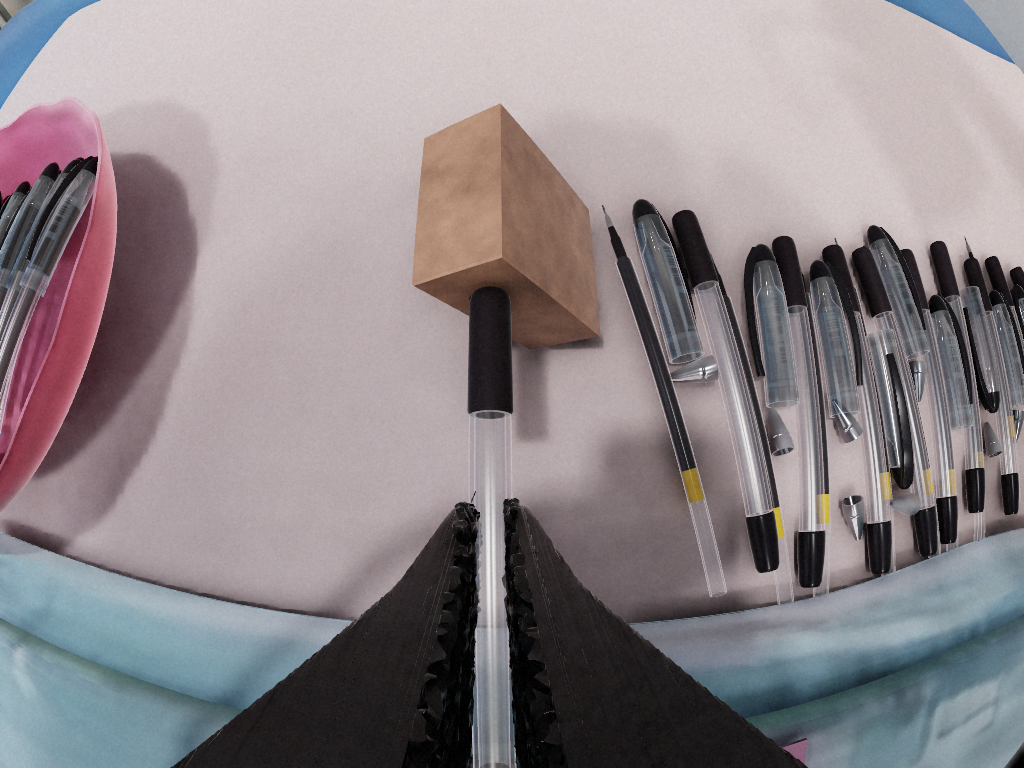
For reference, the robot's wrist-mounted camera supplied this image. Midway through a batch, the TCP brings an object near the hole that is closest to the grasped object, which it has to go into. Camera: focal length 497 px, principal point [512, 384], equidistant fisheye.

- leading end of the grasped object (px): [490, 294]
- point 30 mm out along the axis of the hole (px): [491, 421]
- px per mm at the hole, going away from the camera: 1.7
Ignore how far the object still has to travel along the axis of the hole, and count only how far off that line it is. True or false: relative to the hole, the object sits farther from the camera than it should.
False
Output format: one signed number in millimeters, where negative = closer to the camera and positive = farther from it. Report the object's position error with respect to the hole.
-4.9
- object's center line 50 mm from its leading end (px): [490, 516]
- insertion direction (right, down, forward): [-0.02, -0.97, 0.25]
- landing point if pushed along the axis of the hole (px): [490, 290]
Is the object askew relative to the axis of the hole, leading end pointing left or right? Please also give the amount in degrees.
0 degrees
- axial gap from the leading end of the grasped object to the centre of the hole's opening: 1.1 mm
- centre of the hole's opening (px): [490, 298]
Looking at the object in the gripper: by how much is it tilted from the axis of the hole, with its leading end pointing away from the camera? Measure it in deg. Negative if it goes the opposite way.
3
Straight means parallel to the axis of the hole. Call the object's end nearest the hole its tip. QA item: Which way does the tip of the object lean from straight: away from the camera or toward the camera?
The tip leans 3° away from the camera.
